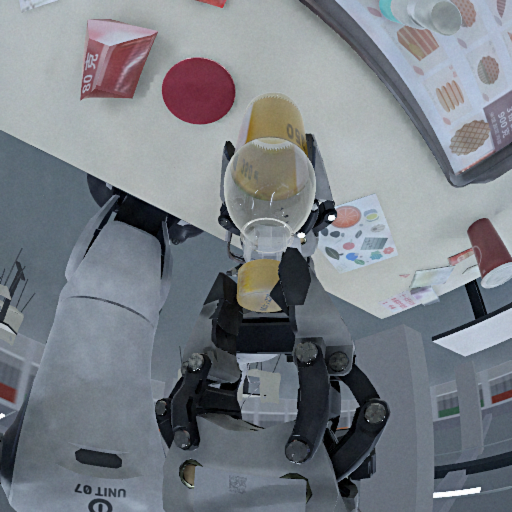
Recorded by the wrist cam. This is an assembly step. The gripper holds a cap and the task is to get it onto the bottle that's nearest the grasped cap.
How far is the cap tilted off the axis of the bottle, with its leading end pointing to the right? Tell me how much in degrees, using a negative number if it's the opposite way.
-1
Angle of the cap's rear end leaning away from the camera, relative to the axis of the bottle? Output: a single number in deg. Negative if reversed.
1
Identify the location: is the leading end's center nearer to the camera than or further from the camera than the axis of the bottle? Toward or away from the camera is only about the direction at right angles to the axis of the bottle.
Further
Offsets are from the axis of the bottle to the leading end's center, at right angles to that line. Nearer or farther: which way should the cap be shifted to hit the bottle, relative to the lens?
Nearer
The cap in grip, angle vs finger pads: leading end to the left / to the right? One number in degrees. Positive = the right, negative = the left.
1
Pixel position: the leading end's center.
[265, 273]
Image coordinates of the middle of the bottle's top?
[265, 260]
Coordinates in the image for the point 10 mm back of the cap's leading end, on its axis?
[265, 290]
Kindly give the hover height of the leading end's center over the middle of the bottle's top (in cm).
0.5
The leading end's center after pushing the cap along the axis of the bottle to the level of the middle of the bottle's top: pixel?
[265, 264]
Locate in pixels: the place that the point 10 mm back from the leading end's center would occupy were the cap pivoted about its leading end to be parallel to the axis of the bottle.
[264, 290]
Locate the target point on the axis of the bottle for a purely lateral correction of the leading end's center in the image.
[265, 269]
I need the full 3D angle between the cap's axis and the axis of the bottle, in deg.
2
